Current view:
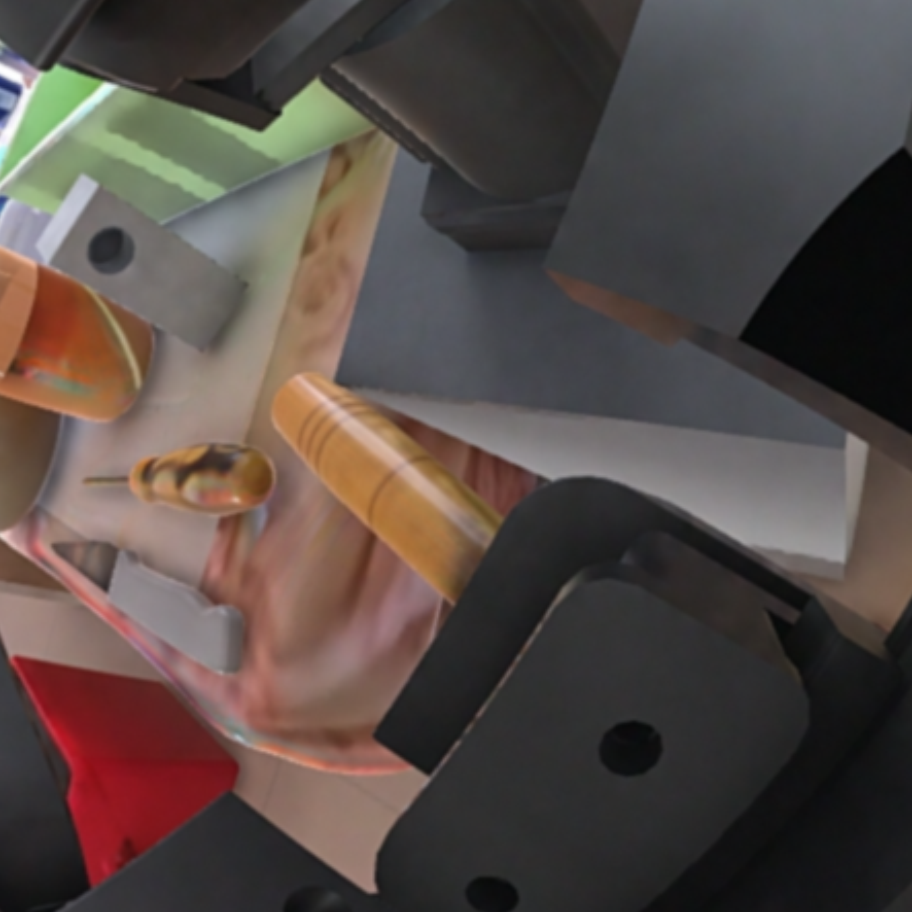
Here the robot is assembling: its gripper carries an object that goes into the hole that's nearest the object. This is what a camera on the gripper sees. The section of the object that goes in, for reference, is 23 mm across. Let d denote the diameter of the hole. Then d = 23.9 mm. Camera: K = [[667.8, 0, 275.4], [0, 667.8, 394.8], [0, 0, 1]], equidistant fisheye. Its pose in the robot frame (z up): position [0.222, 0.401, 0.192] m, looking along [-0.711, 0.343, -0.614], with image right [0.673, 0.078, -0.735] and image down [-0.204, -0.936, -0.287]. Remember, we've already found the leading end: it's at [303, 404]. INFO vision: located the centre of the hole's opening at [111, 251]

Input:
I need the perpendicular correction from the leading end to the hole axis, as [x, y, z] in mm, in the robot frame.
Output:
[-0.9, -1.2, 14.1]

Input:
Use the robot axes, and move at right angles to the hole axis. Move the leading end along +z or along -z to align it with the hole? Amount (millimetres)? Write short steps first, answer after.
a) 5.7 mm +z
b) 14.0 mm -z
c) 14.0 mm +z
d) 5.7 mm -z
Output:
Move right ≈ -12.6 mm, along [0.35, 0.43, -0.83]
Move down in the image ≈ -6.5 mm, along [-0.53, -0.65, -0.55]
z: -12.6 × -0.83 + -6.5 × -0.55 = 14.0 mm
Final answer: c

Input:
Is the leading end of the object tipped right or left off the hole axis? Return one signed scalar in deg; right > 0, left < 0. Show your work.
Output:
Leading end at [303, 404]
50 mm back along its center line: [404, 495]
If it were straight, that would be at [407, 496]
The difference has a component of 3.8 px left
At about 3.52 px/mm, that's 3.8 / 3.52 = 1.1 mm
Its rear end leans asin(1.1 / 50) = 1° that way, so its leading end points right
Final answer: +1

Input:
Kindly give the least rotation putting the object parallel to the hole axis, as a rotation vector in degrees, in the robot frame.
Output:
[1, 1, 0]

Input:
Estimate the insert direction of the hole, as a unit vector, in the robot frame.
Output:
[-0.78, 0.63, 0.00]

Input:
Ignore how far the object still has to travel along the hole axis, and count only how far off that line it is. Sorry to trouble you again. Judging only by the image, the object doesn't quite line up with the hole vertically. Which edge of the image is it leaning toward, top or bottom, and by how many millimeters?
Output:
Bottom, 6.5 mm

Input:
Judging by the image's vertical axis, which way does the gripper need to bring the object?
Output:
Up

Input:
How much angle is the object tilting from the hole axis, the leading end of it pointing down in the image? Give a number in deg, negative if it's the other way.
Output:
+1

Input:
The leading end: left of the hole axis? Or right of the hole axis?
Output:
Right
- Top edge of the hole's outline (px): [109, 227]
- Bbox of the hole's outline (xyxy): [87, 227, 135, 274]
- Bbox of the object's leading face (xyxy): [271, 371, 333, 436]
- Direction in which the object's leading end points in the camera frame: [-0.45, -0.42, 0.79]

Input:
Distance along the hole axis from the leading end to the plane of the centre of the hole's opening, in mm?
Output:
Can't tell exactly at this size: about 151 to 185 mm. A closer look would settle it.
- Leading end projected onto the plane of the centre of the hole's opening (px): [136, 259]
